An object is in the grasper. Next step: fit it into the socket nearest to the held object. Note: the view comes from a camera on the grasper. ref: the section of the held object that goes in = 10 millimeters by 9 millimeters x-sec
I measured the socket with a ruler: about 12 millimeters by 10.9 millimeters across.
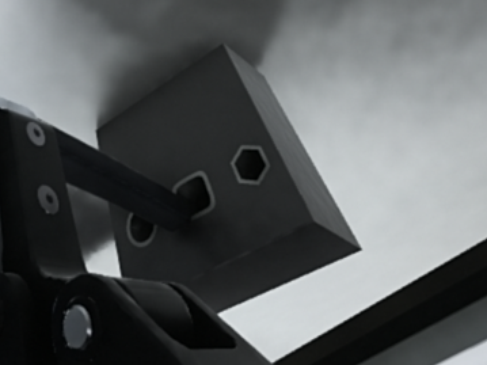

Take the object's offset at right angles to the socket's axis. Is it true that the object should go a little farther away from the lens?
No
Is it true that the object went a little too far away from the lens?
Yes
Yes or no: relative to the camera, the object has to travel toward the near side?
Yes
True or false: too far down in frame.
True
